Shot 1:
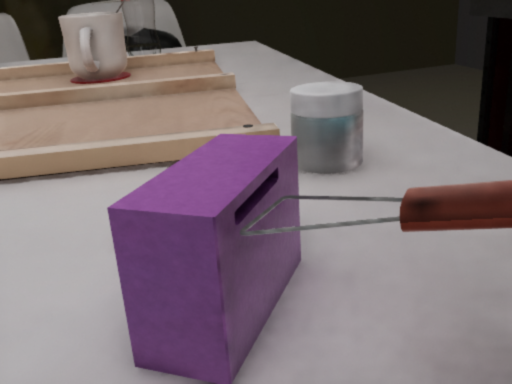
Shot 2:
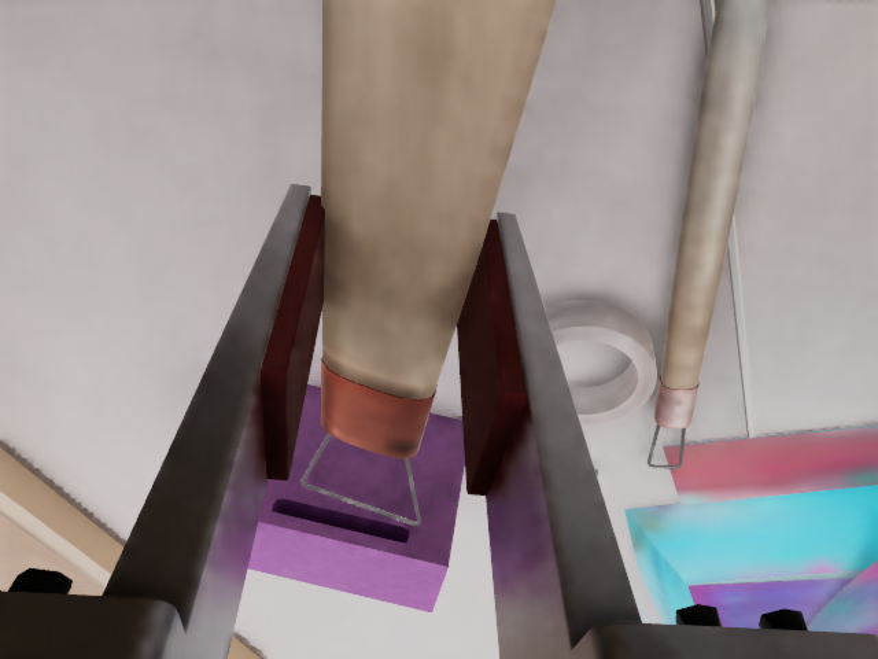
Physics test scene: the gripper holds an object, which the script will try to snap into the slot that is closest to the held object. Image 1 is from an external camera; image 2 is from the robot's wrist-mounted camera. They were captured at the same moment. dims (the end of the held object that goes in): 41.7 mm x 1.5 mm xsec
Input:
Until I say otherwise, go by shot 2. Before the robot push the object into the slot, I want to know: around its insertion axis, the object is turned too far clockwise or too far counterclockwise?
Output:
Too far clockwise
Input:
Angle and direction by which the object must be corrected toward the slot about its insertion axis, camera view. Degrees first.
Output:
5° counterclockwise
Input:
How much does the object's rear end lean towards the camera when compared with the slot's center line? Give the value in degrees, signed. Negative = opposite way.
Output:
+9
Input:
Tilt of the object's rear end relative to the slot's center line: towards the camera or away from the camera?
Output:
Towards
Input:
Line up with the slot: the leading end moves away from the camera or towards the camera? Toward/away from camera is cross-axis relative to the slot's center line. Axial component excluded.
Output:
Towards
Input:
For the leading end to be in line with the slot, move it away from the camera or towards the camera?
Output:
Towards
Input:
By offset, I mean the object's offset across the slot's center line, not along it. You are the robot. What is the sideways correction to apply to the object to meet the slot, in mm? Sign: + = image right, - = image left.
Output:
-6 mm
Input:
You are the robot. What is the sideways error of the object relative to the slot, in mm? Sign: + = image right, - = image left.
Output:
+6 mm
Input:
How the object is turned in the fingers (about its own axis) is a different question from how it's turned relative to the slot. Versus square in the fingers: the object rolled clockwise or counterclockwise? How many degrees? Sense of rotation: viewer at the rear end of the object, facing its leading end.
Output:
Clockwise, 16°
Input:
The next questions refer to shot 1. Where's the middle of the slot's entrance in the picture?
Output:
x=258, y=194
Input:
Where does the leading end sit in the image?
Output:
x=261, y=213
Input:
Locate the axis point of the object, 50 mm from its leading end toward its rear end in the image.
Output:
x=411, y=205
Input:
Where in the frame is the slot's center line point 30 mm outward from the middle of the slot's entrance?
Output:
x=344, y=200
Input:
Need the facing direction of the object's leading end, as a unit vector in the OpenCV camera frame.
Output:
[-0.90, 0.07, 0.42]
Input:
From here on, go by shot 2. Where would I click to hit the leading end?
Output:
x=360, y=505
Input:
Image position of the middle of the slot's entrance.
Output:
x=341, y=520
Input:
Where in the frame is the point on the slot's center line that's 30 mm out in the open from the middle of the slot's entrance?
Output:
x=345, y=467
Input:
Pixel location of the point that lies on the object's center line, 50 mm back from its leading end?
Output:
x=370, y=434
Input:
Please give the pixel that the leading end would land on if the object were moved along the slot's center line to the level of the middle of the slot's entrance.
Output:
x=359, y=509
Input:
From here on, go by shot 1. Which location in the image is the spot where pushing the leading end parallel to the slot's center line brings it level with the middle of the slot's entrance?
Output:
x=255, y=213
